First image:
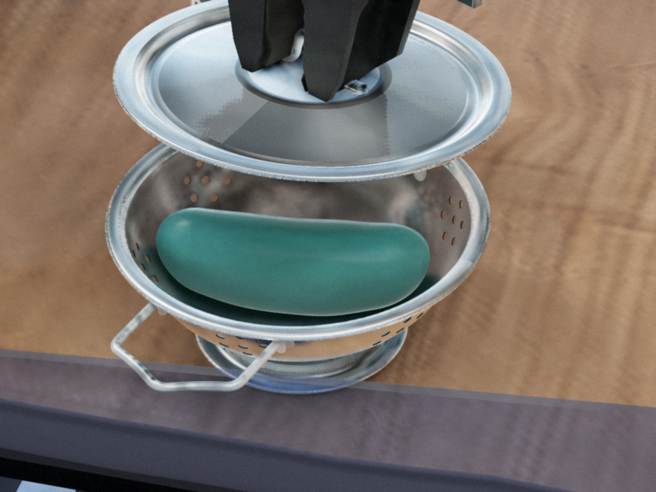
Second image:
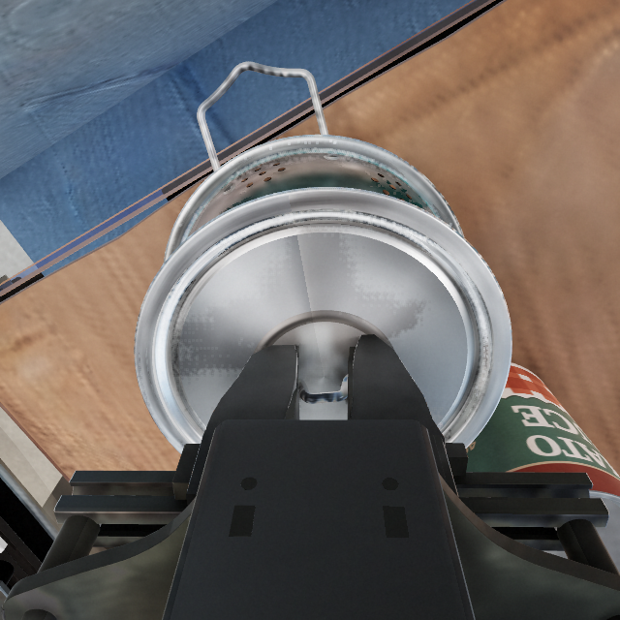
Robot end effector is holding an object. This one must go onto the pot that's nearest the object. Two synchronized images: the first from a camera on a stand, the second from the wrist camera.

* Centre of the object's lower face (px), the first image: [312, 86]
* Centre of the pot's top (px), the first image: [298, 211]
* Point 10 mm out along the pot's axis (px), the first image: [297, 180]
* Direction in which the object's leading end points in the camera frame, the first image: [-0.05, 0.84, 0.53]
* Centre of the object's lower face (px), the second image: [323, 366]
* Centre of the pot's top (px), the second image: [316, 296]
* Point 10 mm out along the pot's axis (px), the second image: [317, 307]
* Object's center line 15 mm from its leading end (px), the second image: [325, 400]
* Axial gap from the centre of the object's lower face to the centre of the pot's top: 34.5 mm
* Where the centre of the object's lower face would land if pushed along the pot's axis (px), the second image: [320, 318]
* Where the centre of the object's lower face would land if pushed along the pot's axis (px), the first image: [315, 196]
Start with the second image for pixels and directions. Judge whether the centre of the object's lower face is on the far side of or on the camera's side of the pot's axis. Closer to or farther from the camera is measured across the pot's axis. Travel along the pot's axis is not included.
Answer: Far side
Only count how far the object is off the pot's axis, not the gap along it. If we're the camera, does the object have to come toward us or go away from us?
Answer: toward us
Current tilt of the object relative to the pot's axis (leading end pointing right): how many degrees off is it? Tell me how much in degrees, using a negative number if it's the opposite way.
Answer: 0
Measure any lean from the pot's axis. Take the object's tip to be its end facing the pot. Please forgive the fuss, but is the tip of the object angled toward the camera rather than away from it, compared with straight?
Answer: Yes
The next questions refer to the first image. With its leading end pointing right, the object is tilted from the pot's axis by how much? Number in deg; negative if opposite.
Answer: -4
